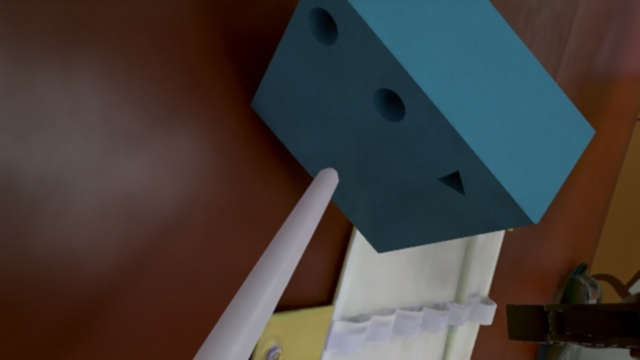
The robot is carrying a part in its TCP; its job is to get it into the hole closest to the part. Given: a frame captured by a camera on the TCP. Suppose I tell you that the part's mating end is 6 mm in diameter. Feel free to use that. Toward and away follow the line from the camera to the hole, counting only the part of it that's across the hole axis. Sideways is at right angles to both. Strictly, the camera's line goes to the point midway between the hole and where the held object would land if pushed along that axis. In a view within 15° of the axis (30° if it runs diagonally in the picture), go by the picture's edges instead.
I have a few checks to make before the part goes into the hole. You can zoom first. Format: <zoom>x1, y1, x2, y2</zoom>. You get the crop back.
<zoom>180, 0, 480, 300</zoom>
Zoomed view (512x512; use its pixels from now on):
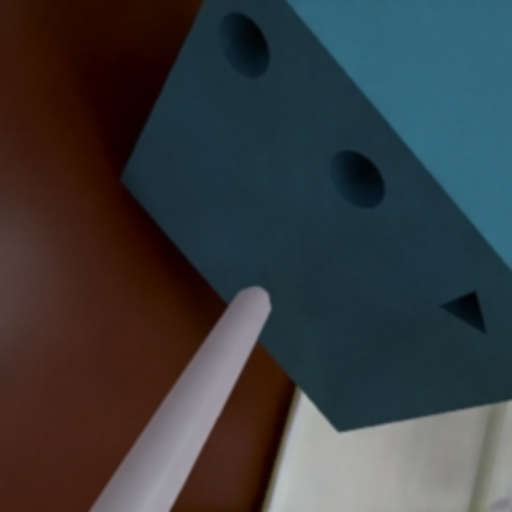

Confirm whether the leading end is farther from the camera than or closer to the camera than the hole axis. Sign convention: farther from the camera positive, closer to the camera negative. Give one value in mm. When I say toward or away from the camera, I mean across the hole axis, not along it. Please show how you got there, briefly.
Leading end at [259, 293], hole at [356, 180]
Gap along the axis ≈ 21.6 mm
Pushed straight in, it lands at [361, 200]
Its miss has a component of 9.7 px farther from the camera
Scale that way ≈ 4.99 px/mm
Offset = 9.7 / 4.99 = 1.9 mm
So: 1.9

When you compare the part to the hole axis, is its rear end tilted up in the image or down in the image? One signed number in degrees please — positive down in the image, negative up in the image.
14

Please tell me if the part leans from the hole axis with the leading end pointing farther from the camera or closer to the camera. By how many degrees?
Farther, 9 degrees

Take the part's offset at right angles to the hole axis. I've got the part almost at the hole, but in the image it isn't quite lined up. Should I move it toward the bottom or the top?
top

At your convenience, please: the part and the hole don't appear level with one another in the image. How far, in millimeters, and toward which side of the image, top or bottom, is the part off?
Toward the bottom, 2.6 mm
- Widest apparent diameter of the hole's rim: 67 px
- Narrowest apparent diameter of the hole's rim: 45 px
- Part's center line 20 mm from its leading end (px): [180, 426]
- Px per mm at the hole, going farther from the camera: 5.1
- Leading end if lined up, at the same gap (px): [250, 272]
